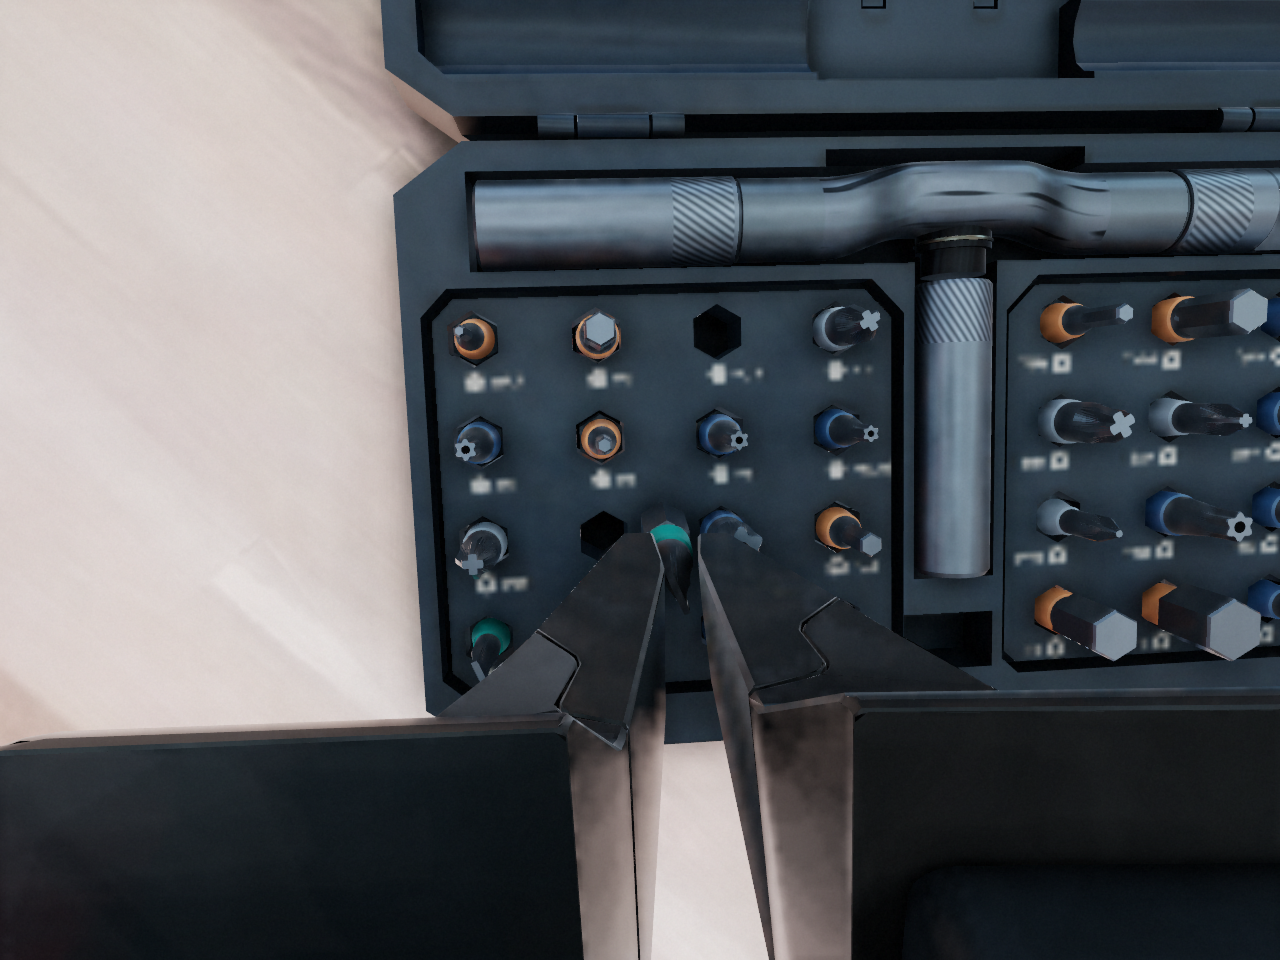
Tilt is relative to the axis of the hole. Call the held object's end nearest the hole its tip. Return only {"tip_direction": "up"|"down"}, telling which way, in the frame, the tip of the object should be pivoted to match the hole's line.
{"tip_direction": "down"}
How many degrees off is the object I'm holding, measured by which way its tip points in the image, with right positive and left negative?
2°
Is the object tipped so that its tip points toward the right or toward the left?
Its tip points toward the right.
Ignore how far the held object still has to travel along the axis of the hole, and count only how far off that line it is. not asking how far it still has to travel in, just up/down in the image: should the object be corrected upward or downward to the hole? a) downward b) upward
a
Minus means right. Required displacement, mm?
8.6 mm
